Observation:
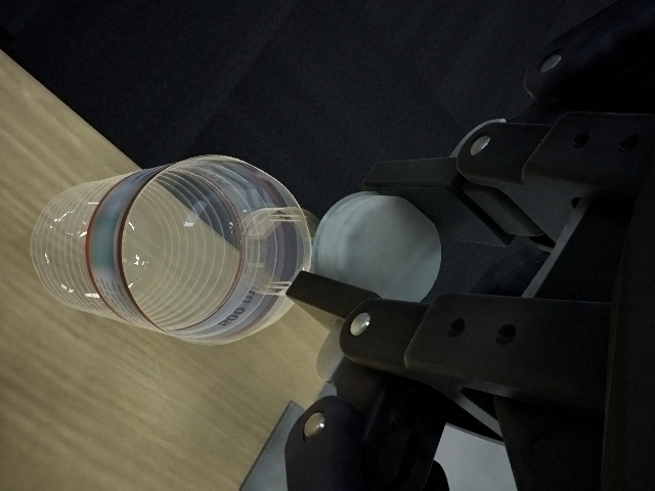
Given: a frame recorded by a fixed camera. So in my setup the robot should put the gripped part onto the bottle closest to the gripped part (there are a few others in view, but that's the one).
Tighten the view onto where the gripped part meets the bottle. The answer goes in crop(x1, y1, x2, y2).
crop(200, 120, 480, 400)
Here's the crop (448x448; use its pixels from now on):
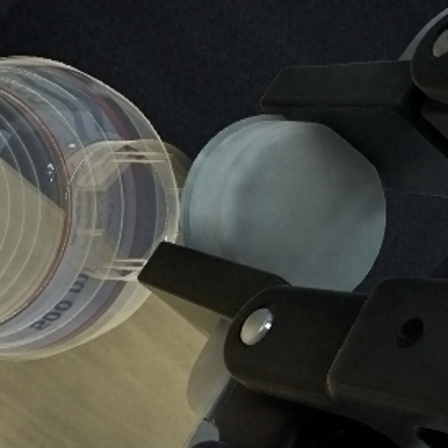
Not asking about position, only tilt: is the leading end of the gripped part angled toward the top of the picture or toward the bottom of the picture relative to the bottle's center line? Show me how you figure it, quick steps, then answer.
Leading end at [268, 212]
10 mm back along its center line: [300, 217]
If it were straight, that would be at [313, 212]
The difference has a component of 4.4 px toward the bottom of the picture
At about 7.02 px/mm, that's 4.4 / 7.02 = 0.6 mm
Its rear end leans asin(0.6 / 10) = 3° that way, so its leading end points toward the top of the picture
Final answer: up
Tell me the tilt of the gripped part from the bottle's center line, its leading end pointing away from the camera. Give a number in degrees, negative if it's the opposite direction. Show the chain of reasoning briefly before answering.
Leading end at [268, 212]
10 mm back along its center line: [300, 217]
If it were straight, that would be at [313, 212]
The difference has a component of 11.0 px nearer to the camera
At about 5.3 px/mm, that's 11.0 / 5.3 = 2.1 mm
Its rear end leans asin(2.1 / 10) = 12° that way, so its leading end points further from the camera
Final answer: +12
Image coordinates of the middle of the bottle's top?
[151, 211]
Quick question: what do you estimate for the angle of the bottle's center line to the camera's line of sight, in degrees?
33 degrees
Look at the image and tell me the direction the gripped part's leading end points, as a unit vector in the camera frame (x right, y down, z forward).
[-0.40, -0.06, 0.91]
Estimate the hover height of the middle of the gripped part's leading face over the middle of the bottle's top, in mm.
33.2 mm
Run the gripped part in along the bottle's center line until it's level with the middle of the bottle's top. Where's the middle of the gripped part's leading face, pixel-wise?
[148, 209]
